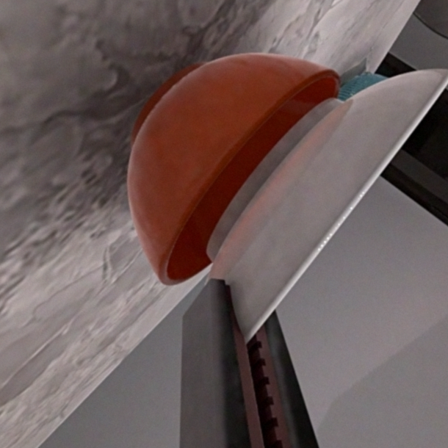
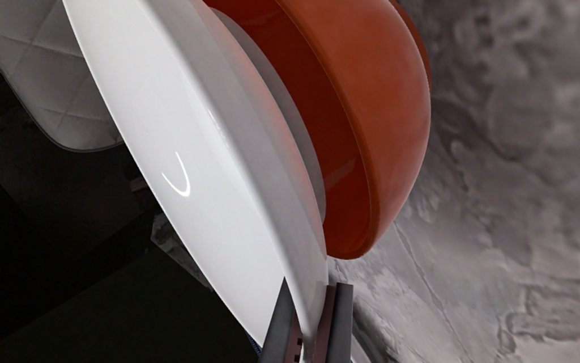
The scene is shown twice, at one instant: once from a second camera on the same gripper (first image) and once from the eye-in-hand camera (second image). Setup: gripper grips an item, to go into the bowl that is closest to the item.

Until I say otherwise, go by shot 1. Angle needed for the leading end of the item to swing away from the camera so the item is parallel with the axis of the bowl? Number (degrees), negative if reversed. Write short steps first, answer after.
If it were straight, the item would be seen about 79° from end-on
It's seen about 80° from end-on
Its rear end leans 80 - 79 = 1° away from the camera, so its leading end points toward the camera
Answer: 1
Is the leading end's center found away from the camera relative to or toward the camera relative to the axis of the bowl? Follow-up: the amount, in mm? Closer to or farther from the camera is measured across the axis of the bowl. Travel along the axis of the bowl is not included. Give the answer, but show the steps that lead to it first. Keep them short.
Shot 1: leading end at [276, 177], bowl at [262, 180]
Shot 2: leading end at [249, 128], bowl at [263, 120]
Let g be the gap along the axis, d the offset away from shot 1's camera, and s the offset downward in shot 1
s ≈ -4.9 mm
In shot 1 it looks 3.9 mm out along the axis: 0.98 g + 0.21 d = 3.9
In shot 2 it looks 0.2 mm across the axis (down is positive): -0.99 d - 0.11 s = 0.2
Solving: g = 3.9 mm, d = 0.3 mm
Answer: 0.3 mm away
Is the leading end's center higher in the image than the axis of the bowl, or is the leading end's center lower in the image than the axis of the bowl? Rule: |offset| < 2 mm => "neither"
Higher
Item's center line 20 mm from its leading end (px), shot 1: [311, 206]
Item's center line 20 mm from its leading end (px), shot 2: [200, 154]
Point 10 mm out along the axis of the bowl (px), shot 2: [238, 133]
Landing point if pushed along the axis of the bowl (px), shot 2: [259, 123]
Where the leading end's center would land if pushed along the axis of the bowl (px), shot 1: [270, 172]
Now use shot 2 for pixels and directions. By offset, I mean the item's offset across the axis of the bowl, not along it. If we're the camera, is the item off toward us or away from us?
away from us
